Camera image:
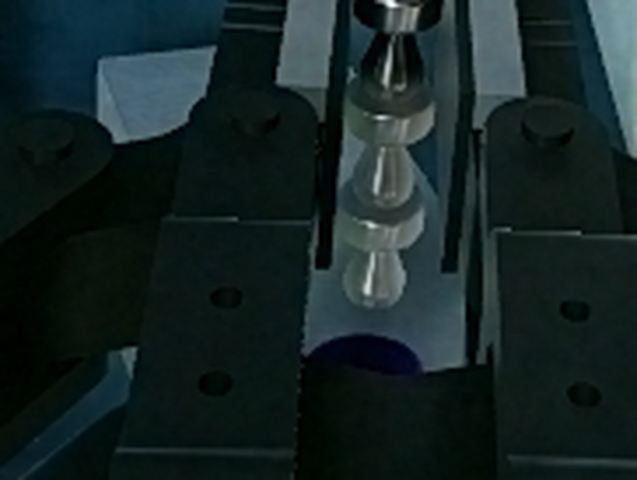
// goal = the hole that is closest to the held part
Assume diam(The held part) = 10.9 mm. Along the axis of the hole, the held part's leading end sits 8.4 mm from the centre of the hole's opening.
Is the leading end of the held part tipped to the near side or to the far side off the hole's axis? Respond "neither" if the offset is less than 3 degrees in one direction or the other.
far side
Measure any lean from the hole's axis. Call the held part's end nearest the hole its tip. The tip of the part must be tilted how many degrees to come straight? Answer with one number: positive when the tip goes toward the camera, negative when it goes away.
+8°
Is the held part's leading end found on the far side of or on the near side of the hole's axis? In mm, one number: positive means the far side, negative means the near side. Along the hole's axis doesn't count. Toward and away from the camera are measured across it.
4
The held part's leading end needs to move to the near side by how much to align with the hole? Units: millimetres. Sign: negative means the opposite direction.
4
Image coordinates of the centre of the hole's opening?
(363, 369)
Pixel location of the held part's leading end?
(373, 295)
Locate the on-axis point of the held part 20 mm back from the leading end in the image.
(383, 167)
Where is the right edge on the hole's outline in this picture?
(418, 371)
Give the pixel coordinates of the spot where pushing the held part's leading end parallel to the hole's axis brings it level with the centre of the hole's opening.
(369, 352)
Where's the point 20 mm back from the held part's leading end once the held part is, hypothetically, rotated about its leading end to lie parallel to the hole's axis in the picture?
(382, 154)
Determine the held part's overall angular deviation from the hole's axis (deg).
8
